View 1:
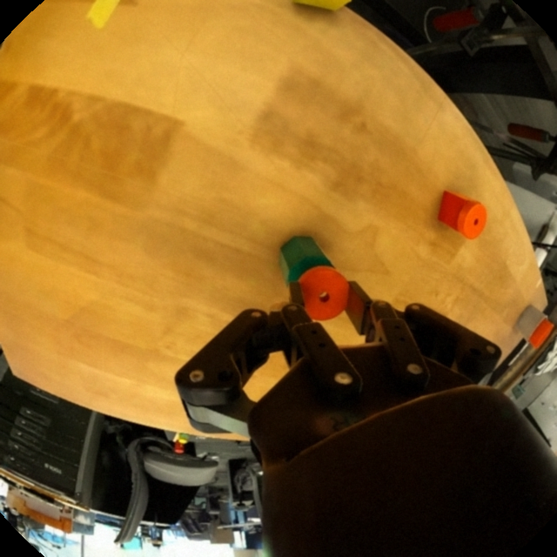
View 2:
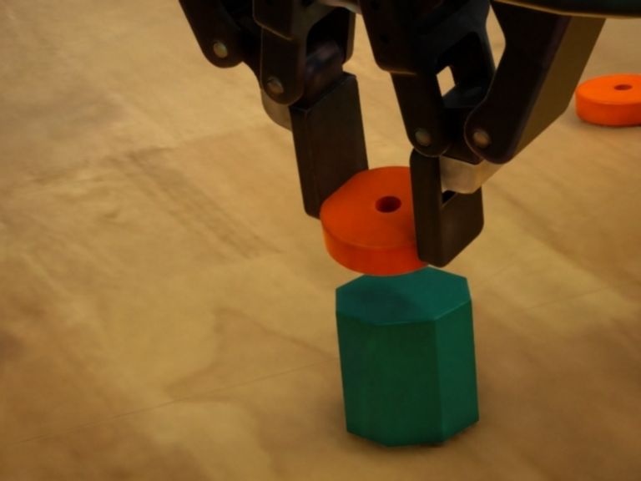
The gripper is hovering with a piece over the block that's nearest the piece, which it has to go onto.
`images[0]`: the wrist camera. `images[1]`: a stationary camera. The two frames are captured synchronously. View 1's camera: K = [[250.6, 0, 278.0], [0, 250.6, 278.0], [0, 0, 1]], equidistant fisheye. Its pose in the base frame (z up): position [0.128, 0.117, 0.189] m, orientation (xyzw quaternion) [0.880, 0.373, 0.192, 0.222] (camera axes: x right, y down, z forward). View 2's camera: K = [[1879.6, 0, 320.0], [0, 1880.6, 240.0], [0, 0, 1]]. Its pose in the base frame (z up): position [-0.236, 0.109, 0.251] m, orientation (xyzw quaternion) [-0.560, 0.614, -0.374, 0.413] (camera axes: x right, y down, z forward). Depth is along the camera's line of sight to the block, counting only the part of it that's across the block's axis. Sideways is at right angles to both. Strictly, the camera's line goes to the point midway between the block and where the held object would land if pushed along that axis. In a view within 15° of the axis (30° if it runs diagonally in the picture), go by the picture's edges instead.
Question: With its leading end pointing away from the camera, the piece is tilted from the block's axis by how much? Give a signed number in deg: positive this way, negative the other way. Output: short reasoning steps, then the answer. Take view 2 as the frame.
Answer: If it were straight, the piece would be seen about 68° from end-on
It's seen about 52° from end-on
Its back end leans 68 - 52 = 16° closer to the camera, so its leading end points farther from the camera
So: 16

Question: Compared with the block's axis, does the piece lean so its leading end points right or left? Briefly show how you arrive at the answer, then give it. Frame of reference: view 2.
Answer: Leading end at (391, 234)
10 mm back along its center line: (387, 205)
If it were straight, that would be at (388, 200)
The difference has a component of 1.5 px left
At about 3.7 px/mm, that's 1.5 / 3.7 = 0.4 mm
Its back end leans asin(0.4 / 10) = 2° that way, so its leading end points right
So: right

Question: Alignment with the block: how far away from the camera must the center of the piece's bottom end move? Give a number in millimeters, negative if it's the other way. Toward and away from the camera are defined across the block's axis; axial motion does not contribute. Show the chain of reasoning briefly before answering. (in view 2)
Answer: View 2: leading end at (391, 234), block at (402, 293)
View 1: leading end at (321, 291), block at (311, 278)
Let g be the gap along the axis, d the offset away from view 2's camera, and s the offset to the right in view 2
s ≈ -1.8 mm
In view 2 it looks 16.4 mm out along the axis: 0.91 g + 0.41 d = 16.4
In view 1 it looks 10.9 mm out along the axis: 0.6 g + 0.78 d + 0.16 s = 10.9
Solving: g = 17.7 mm, d = 0.7 mm
So: -0.7

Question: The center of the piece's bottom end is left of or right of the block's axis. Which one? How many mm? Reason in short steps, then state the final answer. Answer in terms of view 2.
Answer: Leading end at (391, 234), block at (402, 293)
Gap along the axis ≈ 17.6 mm
Pushed straight on, it lands at (396, 292)
Its miss has a component of 6.5 px left
Scale that way ≈ 3.62 px/mm
Offset = 6.5 / 3.62 = 1.8 mm
So: 1.8 mm left

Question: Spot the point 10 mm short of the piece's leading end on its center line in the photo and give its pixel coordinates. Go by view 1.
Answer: (324, 296)

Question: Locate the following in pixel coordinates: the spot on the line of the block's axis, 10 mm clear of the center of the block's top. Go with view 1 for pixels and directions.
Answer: (315, 286)

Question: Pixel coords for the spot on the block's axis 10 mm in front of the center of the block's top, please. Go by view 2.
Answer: (399, 260)

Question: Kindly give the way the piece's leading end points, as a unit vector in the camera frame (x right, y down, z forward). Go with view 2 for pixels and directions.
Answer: [0.13, 0.78, 0.61]

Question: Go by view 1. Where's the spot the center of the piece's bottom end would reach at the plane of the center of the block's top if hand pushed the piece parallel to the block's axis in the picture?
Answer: (314, 277)

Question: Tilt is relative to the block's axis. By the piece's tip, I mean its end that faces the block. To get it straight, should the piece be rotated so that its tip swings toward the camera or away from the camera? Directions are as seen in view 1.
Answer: Toward the camera

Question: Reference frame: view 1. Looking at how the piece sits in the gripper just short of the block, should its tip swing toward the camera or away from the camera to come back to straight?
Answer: Its tip should swing 16° toward the camera.
